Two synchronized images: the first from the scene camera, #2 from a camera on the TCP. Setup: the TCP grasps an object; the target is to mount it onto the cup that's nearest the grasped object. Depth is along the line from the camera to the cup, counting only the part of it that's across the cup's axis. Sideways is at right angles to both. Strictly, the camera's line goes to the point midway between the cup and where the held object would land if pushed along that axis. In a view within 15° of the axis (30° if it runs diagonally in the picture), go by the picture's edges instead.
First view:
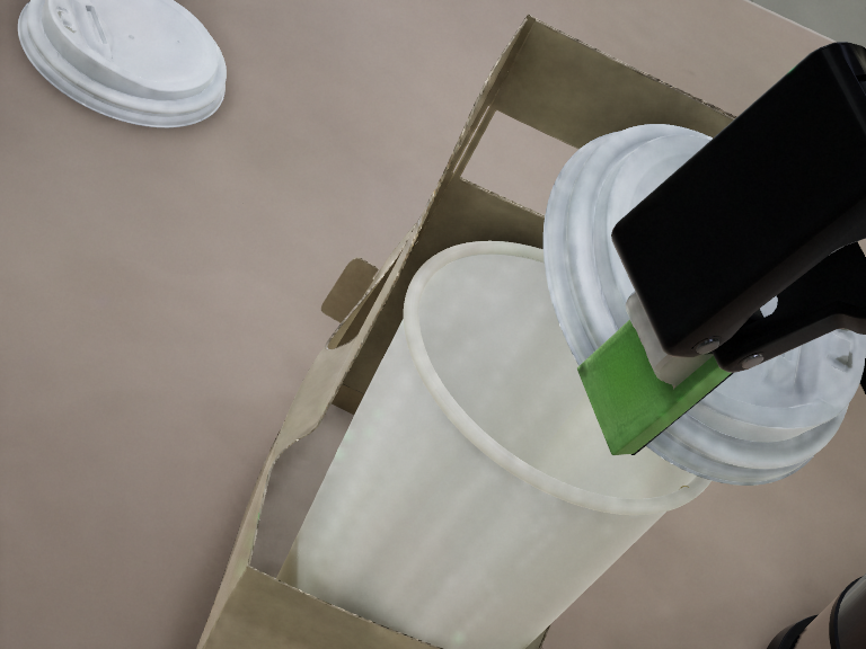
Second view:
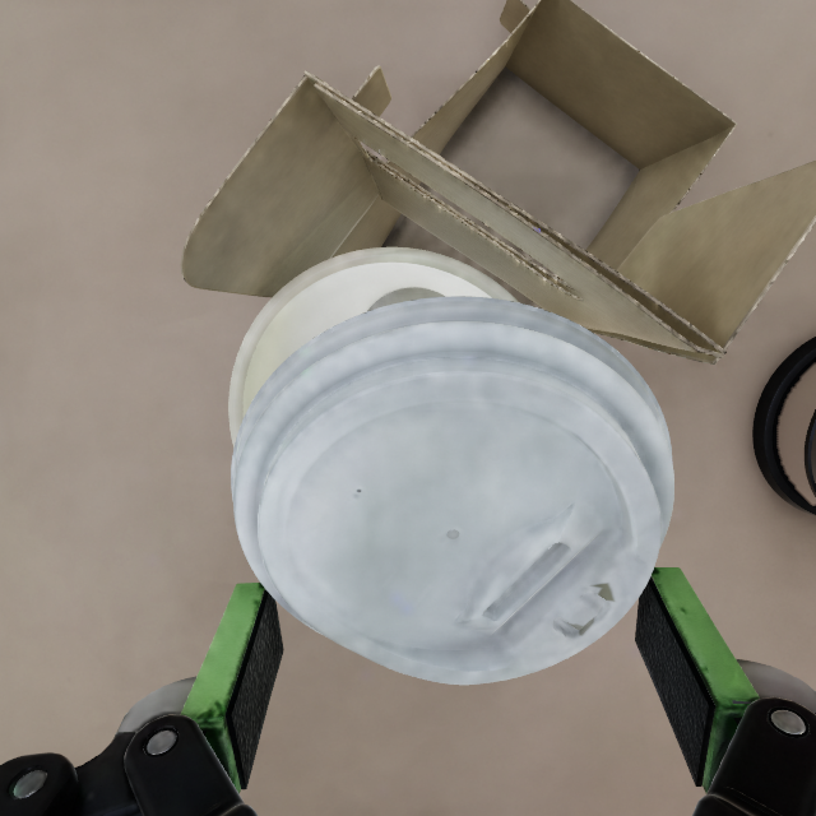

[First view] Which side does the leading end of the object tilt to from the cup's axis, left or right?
left

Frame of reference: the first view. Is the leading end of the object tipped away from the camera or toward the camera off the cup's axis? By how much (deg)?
away, 10 deg

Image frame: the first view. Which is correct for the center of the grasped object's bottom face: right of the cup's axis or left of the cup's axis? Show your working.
Leading end at (697, 303), cup at (571, 364)
Gap along the axis ≈ 33.1 mm
Pushed straight on, it lands at (628, 392)
Its miss has a component of 62.4 px right
Scale that way ≈ 4.01 px/mm
Offset = 62.4 / 4.01 = 15.6 mm
Answer: right

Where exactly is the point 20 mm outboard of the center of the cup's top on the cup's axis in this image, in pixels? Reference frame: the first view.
(610, 310)

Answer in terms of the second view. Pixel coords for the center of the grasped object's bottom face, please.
(449, 500)

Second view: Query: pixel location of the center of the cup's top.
(396, 421)

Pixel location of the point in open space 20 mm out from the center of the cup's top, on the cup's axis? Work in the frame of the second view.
(390, 441)

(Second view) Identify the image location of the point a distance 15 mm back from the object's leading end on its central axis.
(453, 550)

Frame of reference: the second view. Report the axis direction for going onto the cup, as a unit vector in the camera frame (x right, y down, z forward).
[0.04, -0.22, 0.98]

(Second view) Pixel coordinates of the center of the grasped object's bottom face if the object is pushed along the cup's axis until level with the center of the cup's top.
(446, 455)

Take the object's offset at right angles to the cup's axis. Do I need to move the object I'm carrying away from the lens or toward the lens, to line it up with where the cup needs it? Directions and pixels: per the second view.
I need to move it toward the lens.

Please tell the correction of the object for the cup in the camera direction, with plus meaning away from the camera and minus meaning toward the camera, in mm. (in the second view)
-8.3 mm
